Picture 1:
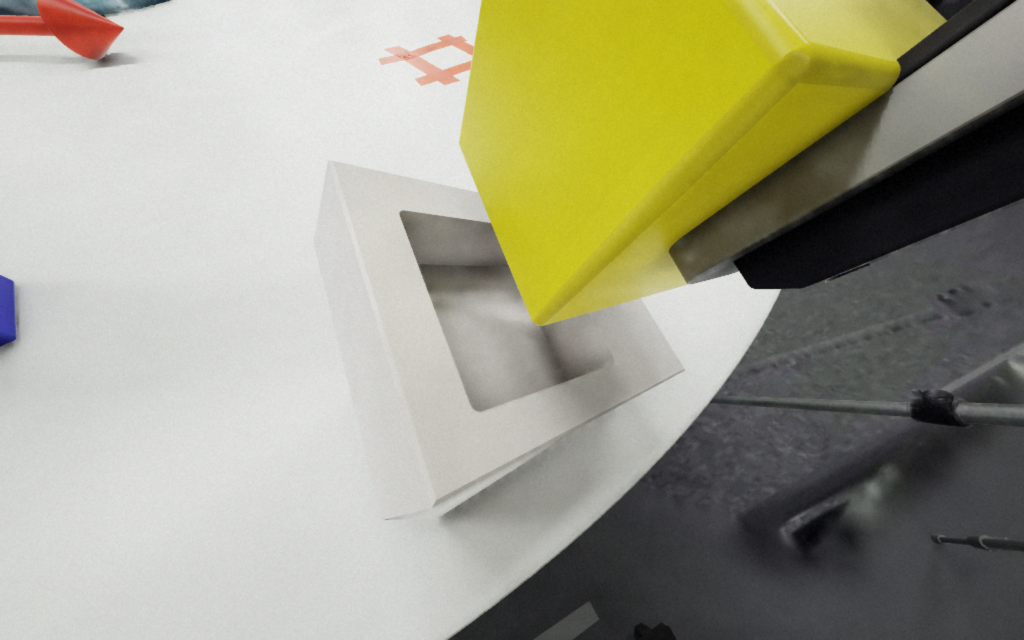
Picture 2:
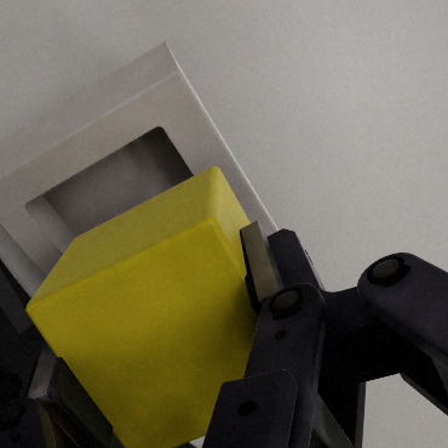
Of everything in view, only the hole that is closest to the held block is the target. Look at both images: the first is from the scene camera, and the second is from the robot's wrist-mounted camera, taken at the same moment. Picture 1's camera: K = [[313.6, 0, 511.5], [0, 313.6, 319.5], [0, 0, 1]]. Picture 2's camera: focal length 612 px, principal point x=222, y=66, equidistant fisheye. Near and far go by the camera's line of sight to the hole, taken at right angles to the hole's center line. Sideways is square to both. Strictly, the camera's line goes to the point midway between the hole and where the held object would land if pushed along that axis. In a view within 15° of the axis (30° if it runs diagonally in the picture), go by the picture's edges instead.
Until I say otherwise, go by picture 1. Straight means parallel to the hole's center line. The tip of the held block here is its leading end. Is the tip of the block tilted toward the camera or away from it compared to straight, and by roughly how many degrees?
Away from the camera, 19.5°
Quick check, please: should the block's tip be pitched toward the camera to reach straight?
Yes
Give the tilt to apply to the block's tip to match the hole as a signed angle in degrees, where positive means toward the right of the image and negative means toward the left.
-6.6°
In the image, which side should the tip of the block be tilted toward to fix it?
Left
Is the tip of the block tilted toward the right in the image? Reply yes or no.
yes
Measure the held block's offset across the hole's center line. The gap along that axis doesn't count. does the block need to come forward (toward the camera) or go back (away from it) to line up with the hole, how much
forward, 13.6 mm
